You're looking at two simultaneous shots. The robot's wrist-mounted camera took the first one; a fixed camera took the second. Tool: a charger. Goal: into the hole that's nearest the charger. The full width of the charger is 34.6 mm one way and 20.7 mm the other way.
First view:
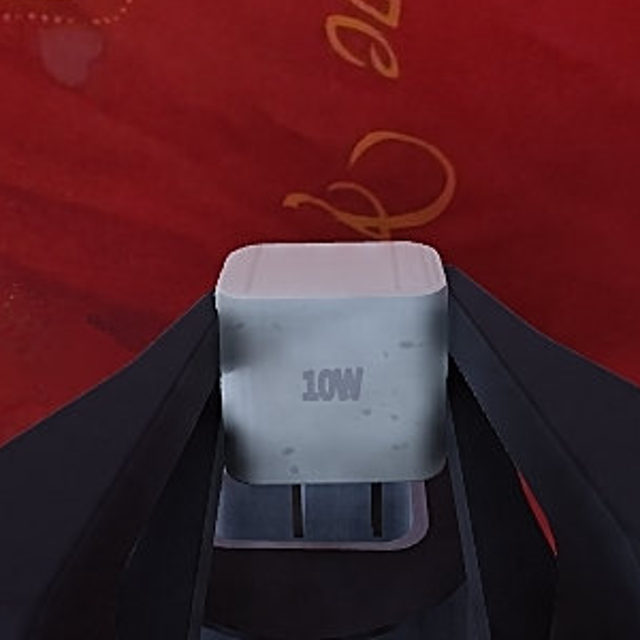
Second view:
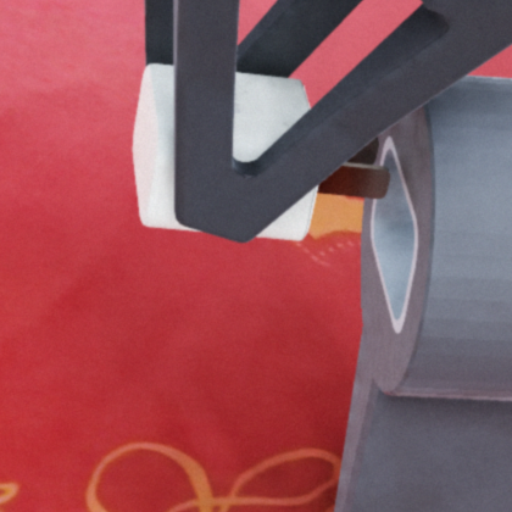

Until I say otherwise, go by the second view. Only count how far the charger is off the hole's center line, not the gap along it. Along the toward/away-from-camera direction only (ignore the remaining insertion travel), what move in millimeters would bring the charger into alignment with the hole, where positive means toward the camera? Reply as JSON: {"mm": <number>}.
{"mm": -2}
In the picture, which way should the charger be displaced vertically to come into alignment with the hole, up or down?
Down
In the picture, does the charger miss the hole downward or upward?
It misses upward in the picture.
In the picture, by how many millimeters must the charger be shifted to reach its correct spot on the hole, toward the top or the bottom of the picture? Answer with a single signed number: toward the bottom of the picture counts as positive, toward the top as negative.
+12 mm
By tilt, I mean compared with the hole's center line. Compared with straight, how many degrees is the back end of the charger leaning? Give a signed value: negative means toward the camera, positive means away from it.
-2°
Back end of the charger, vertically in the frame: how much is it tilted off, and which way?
2°, up
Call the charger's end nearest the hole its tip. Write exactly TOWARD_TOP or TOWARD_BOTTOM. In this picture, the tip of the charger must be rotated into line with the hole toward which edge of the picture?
TOWARD_TOP
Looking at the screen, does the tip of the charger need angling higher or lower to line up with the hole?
Higher
